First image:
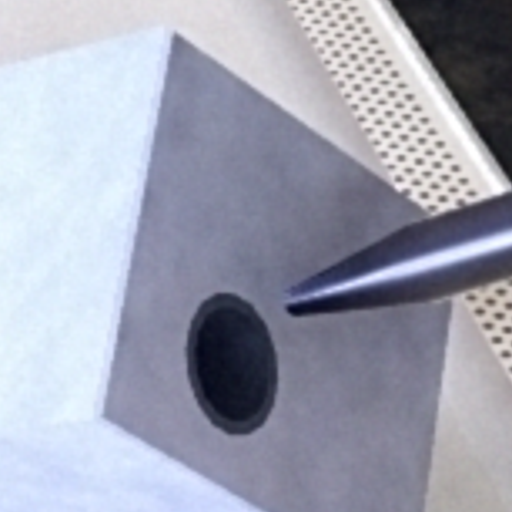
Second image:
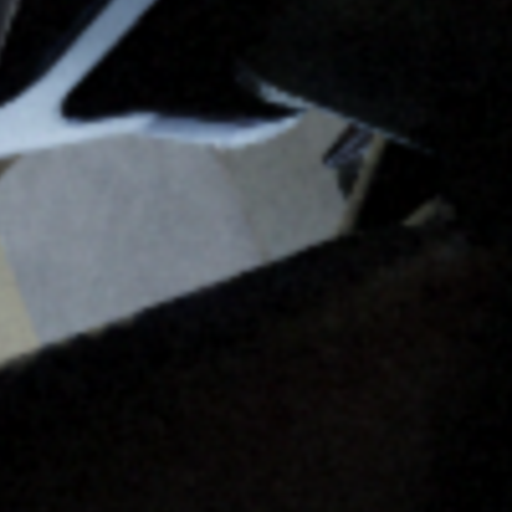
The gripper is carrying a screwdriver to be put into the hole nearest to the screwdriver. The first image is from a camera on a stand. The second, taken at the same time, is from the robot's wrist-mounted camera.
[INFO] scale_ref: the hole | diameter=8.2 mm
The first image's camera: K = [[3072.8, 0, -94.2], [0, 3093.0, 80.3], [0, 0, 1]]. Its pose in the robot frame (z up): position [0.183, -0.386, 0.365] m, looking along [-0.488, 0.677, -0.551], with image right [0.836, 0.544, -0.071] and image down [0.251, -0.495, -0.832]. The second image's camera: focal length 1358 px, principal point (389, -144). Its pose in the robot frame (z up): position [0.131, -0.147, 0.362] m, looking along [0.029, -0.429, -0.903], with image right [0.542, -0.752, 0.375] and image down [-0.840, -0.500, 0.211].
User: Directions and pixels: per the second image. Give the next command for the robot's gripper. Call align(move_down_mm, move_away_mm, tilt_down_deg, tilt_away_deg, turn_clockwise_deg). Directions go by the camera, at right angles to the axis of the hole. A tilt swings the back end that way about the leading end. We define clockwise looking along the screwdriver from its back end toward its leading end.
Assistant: align(5.5, 4.7, 0, 6, 0)
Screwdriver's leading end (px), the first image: (292, 303)
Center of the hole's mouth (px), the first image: (232, 364)
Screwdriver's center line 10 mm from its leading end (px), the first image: (401, 269)
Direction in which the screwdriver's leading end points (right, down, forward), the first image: [-0.69, 0.29, 0.66]
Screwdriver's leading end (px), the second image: (329, 162)
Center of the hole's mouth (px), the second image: (369, 191)
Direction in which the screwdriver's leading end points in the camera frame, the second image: [-0.61, 0.61, 0.51]
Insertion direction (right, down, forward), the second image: [-0.66, 0.63, 0.41]
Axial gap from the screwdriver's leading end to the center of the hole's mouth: 1.4 mm
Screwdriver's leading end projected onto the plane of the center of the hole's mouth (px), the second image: (322, 168)
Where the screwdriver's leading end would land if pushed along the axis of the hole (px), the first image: (277, 305)
